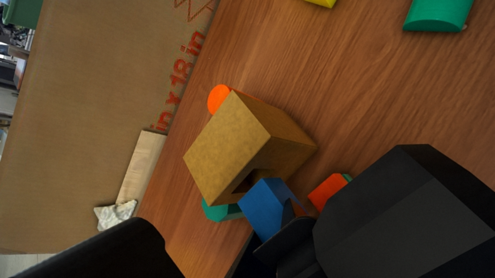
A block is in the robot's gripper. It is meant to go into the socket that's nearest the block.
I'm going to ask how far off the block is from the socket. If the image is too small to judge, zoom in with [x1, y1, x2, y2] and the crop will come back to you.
[210, 130, 310, 230]
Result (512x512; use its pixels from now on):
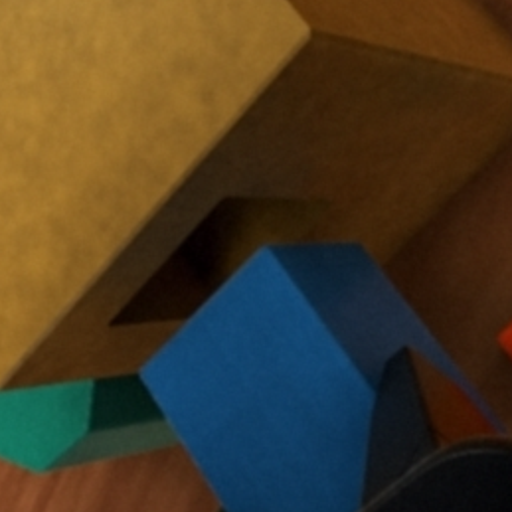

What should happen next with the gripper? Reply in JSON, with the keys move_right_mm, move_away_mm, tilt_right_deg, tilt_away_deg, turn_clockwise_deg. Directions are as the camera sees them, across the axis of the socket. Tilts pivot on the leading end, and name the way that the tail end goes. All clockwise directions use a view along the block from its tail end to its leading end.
{"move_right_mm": 0.2, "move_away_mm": 2.2, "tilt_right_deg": -1, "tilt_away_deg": -3, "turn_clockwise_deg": -3}

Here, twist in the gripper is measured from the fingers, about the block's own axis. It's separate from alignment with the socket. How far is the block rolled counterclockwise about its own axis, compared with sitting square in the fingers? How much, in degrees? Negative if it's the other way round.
-1.4

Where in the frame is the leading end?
(251, 302)

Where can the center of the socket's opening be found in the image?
(225, 261)

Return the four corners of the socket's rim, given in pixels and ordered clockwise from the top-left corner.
(223, 196), (336, 200), (226, 315), (105, 326)

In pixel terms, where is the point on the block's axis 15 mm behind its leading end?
(311, 386)

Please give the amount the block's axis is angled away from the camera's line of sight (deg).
73.4

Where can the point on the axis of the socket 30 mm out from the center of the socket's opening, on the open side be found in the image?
(338, 427)

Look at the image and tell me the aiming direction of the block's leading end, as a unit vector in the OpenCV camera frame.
[-0.54, -0.70, 0.46]

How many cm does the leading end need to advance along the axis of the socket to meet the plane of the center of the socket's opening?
0.9 cm

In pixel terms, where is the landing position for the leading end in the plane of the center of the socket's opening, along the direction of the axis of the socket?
(220, 257)
